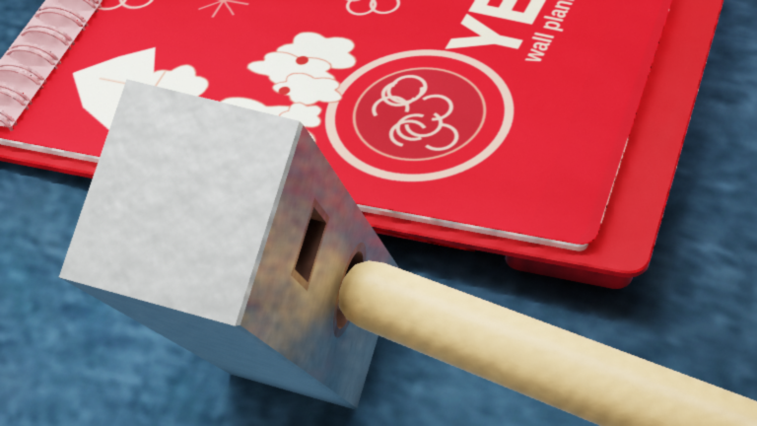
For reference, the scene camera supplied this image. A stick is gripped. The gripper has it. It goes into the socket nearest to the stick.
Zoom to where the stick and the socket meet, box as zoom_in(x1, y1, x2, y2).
zoom_in(260, 56, 630, 426)
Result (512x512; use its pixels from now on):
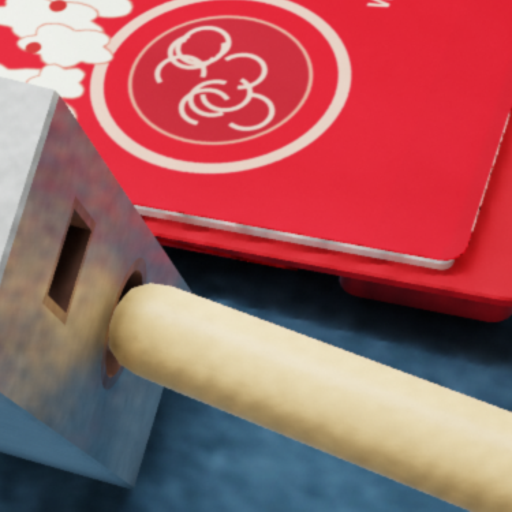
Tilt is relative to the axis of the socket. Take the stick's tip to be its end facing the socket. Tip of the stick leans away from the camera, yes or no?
Yes
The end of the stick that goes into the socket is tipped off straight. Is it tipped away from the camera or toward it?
away
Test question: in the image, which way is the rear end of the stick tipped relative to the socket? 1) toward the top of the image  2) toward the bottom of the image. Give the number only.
2
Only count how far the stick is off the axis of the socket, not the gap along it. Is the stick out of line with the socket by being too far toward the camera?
Yes
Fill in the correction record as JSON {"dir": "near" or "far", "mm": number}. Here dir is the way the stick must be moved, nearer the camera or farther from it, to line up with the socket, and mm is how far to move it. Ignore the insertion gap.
{"dir": "far", "mm": 6.5}
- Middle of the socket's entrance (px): x=124, y=323
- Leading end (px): x=116, y=316
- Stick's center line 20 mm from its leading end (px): x=247, y=367
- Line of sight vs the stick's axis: 73 deg
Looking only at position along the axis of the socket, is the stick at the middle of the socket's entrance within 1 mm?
Yes
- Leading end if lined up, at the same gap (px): x=124, y=323
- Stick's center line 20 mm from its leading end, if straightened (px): x=254, y=352
